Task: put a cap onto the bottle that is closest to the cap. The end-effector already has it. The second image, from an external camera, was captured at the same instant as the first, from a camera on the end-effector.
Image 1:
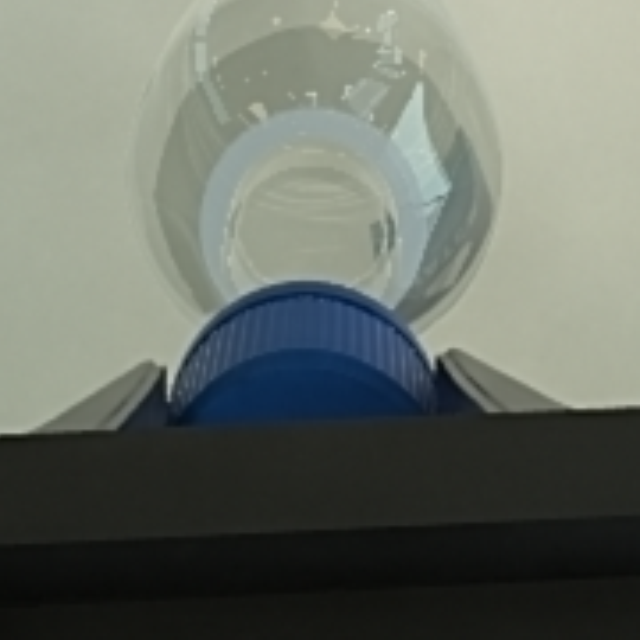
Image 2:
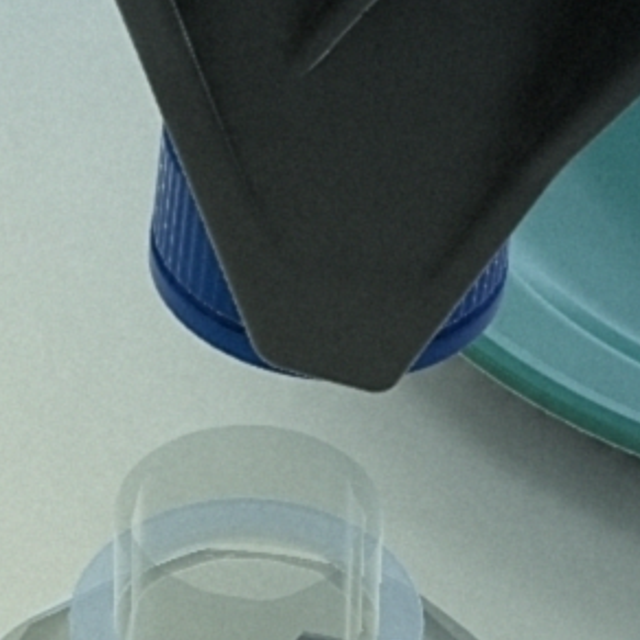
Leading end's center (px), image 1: (305, 418)
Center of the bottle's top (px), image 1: (311, 259)
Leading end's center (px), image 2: (326, 266)
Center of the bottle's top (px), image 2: (248, 514)
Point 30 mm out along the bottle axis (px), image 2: (253, 252)
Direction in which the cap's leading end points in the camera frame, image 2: [-0.04, 0.72, 0.69]
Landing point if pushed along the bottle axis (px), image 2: (318, 510)
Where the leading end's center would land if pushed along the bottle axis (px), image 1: (309, 309)

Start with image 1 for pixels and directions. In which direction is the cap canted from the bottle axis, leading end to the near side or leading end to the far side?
Near side

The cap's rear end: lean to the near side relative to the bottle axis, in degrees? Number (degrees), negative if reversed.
-4.0

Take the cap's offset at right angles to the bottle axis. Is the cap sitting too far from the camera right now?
Yes

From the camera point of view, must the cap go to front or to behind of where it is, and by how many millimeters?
To front, 6.2 mm
